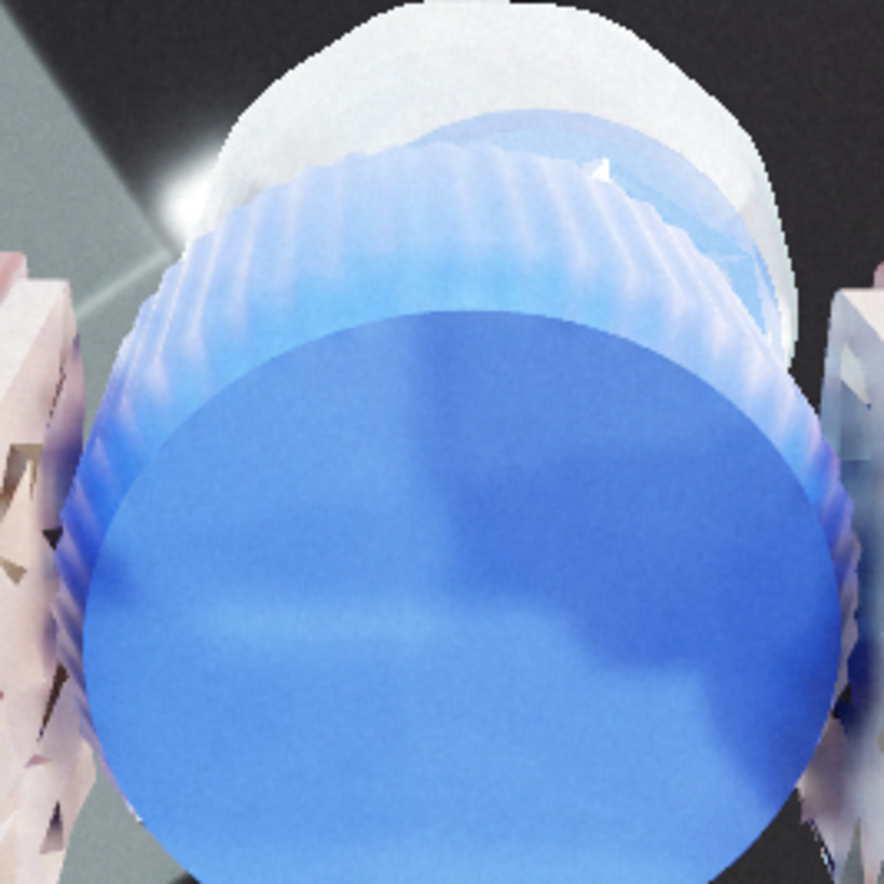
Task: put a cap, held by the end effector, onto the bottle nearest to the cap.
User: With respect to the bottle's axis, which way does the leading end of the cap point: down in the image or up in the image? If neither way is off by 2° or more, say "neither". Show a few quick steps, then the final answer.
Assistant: Leading end at (439, 471)
10 mm back along its center line: (452, 581)
If it were straight, that would be at (444, 510)
The difference has a component of 73.0 px down in the image
At about 25.38 px/mm, that's 73.0 / 25.38 = 2.9 mm
Its back end leans asin(2.9 / 10) = 17° that way, so its leading end points up in the image
Answer: Up

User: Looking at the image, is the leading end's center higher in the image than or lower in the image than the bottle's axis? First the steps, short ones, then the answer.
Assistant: Leading end at (439, 471), bottle at (556, 382)
Gap along the axis ≈ 16.7 mm
Pushed straight on, it lands at (432, 424)
Its miss has a component of 42.4 px down in the image
Scale that way ≈ 18.16 px/mm
Offset = 42.4 / 18.16 = 2.3 mm
Answer: Lower

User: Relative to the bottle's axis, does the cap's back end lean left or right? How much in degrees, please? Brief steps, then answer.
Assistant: Leading end at (439, 471)
10 mm back along its center line: (452, 581)
If it were straight, that would be at (444, 510)
The difference has a component of 7.9 px right
At about 25.68 px/mm, that's 7.9 / 25.68 = 0.3 mm
Its back end leans asin(0.3 / 10) = 2° that way, so its leading end points left
Answer: Right, 2°

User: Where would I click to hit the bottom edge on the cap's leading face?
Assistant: (433, 758)

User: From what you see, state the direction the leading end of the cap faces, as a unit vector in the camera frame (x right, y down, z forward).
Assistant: [-0.01, -0.35, 0.94]
